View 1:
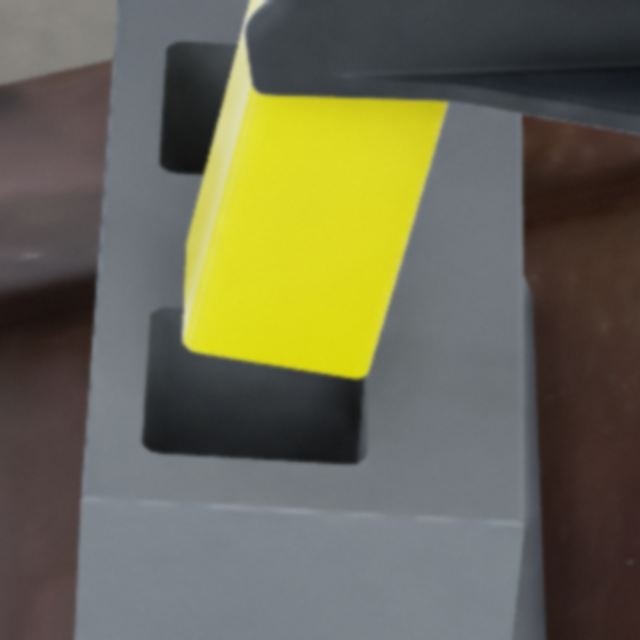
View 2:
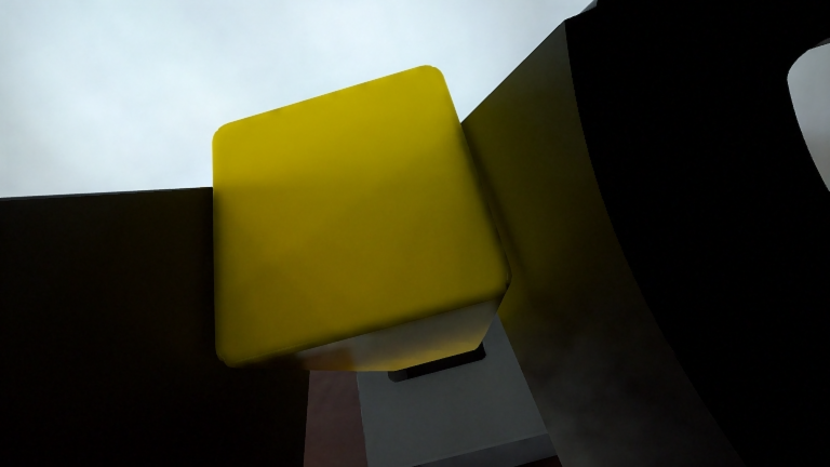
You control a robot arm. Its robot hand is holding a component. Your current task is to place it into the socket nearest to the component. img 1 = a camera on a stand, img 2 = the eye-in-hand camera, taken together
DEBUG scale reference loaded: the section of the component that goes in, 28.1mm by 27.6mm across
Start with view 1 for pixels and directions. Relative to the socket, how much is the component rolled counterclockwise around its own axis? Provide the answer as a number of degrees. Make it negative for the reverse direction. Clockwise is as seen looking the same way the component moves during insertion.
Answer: 0
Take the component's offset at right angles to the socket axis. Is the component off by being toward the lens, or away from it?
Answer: Away from the lens, 0.8 mm.
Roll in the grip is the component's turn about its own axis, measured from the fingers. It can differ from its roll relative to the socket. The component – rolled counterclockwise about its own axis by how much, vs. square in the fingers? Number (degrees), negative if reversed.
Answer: 1
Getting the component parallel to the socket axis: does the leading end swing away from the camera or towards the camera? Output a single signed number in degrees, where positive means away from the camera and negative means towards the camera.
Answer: 3
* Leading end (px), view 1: (276, 309)
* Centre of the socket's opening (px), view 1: (256, 385)
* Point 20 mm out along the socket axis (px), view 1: (264, 283)
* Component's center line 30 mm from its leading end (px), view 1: (317, 149)
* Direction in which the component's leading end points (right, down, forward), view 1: [-0.20, 0.75, 0.63]
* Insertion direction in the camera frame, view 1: [-0.06, 0.74, 0.67]
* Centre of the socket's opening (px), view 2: (427, 320)
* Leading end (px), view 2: (423, 313)
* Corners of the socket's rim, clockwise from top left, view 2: (373, 288), (460, 264), (489, 357), (389, 384)
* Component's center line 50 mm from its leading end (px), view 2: (394, 268)
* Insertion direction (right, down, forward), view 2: [0.20, 0.47, 0.86]
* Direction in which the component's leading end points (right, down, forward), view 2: [0.12, 0.35, 0.93]
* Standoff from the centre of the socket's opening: 14.4 mm
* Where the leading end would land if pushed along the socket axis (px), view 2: (430, 325)
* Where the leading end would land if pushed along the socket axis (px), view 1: (270, 382)
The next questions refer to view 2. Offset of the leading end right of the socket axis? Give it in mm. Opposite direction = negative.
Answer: 1.2
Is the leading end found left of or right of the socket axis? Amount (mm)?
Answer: Right, 1.2 mm
